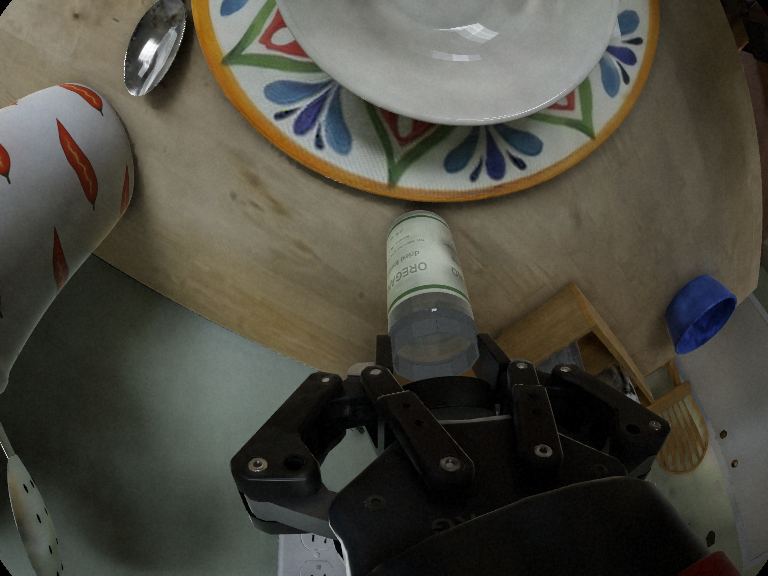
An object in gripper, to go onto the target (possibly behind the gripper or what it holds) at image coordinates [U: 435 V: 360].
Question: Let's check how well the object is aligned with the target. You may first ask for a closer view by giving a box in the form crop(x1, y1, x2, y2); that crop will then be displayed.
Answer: crop(320, 310, 480, 470)
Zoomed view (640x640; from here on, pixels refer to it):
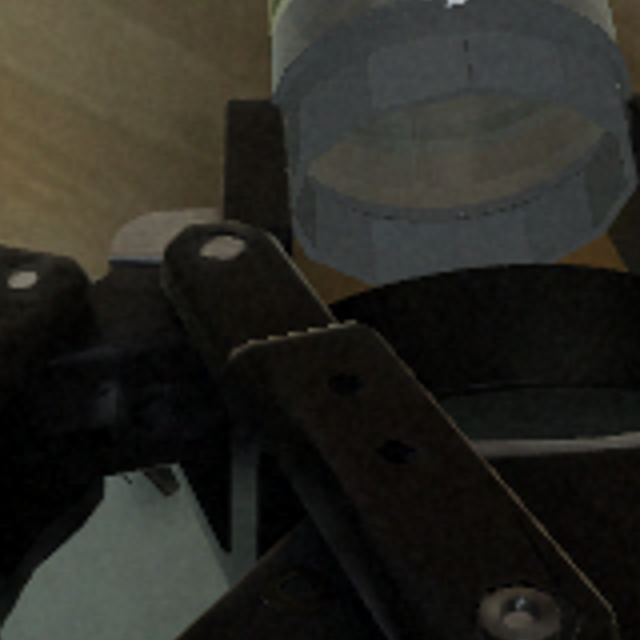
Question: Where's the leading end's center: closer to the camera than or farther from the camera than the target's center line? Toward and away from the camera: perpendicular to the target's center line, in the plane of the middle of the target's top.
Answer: farther
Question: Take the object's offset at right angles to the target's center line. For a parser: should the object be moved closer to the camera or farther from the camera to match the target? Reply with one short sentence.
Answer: It should be moved closer to the camera.
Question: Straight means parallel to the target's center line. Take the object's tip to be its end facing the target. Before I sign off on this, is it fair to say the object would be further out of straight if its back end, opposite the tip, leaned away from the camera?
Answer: Yes
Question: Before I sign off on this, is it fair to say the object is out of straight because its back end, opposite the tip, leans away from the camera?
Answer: Yes
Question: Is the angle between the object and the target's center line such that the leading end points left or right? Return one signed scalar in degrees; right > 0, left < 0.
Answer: 1
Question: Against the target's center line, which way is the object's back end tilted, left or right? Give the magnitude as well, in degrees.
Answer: 1 degree left
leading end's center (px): [481, 354]
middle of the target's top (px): [462, 200]
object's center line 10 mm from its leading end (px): [489, 432]
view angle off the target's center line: 57 degrees
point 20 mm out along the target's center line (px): [481, 343]
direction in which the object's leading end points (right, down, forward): [-0.02, -0.75, 0.66]
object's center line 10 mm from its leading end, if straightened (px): [490, 430]
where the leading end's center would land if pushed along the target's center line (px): [464, 226]
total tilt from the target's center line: 5 degrees
